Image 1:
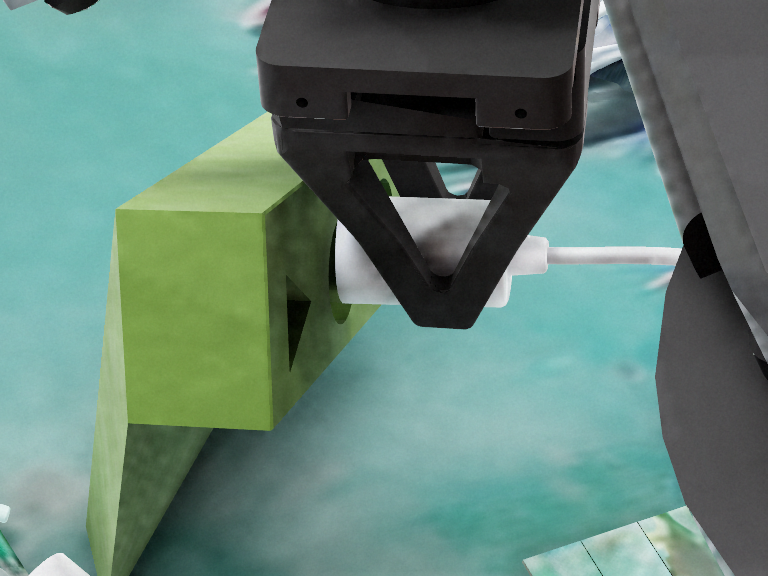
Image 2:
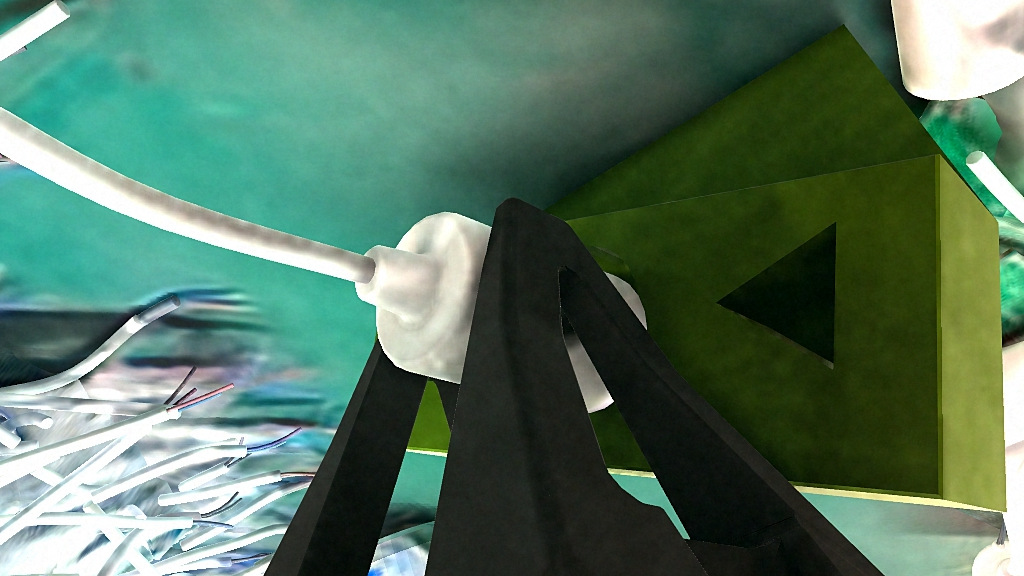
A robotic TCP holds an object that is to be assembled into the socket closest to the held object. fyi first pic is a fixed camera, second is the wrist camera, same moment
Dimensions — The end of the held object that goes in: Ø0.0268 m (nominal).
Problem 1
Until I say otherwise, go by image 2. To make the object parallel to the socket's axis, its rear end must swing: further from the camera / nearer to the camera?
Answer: Nearer
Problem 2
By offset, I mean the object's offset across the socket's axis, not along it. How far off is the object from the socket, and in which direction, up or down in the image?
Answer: 4.8 mm down
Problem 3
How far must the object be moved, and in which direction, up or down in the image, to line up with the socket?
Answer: 4.8 mm up
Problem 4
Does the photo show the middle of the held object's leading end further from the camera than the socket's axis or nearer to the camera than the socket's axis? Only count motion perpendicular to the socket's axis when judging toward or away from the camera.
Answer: Nearer
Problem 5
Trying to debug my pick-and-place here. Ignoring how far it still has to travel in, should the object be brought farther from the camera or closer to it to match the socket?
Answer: Farther
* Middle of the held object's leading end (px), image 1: (344, 249)
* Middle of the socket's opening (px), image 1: (342, 269)
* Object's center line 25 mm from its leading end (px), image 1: (444, 252)
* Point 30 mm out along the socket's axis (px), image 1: (459, 273)
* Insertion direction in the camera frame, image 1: [-0.97, -0.04, 0.23]
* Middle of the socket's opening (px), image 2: (579, 312)
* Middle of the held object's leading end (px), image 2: (591, 342)
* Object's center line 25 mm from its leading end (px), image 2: (493, 311)
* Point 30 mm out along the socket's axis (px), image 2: (471, 273)
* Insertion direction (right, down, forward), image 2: [0.68, 0.25, 0.69]
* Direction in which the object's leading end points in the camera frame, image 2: [0.73, 0.26, 0.63]
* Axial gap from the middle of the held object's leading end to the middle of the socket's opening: 2.1 mm
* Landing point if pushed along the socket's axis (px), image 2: (598, 345)
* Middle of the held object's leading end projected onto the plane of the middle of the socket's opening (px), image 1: (336, 249)
